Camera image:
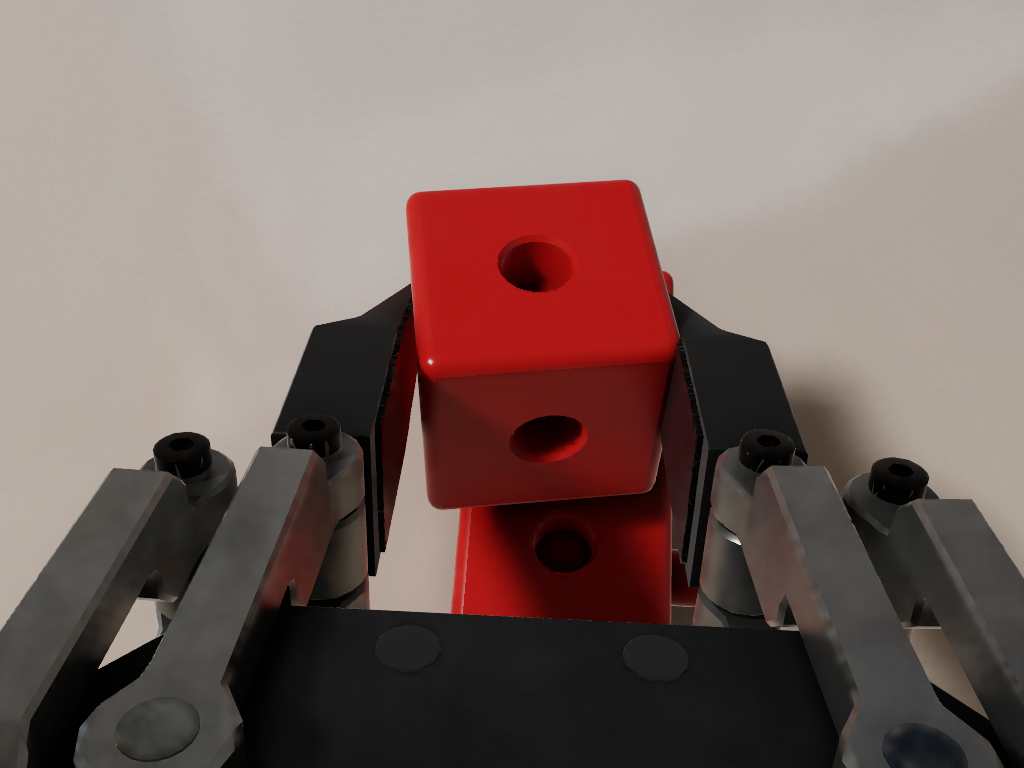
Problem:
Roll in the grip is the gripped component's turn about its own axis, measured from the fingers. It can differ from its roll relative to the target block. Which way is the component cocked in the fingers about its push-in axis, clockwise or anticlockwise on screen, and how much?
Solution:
anticlockwise, 8°

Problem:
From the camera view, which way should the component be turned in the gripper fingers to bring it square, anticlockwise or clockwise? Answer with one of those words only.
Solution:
clockwise

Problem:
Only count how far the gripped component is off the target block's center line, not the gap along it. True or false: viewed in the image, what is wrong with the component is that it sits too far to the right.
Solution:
False

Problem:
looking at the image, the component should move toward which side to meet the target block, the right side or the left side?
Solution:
the right side

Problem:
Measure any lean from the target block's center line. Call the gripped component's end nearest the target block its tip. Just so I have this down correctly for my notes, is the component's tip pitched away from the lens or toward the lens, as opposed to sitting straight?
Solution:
Toward

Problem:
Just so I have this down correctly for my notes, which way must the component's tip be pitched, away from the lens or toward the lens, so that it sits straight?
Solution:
Away

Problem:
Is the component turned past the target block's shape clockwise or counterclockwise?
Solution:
counterclockwise

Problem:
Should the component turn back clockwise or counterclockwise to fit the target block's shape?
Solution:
clockwise

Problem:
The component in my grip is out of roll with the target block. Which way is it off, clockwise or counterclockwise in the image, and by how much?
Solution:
Counterclockwise, by 10°.
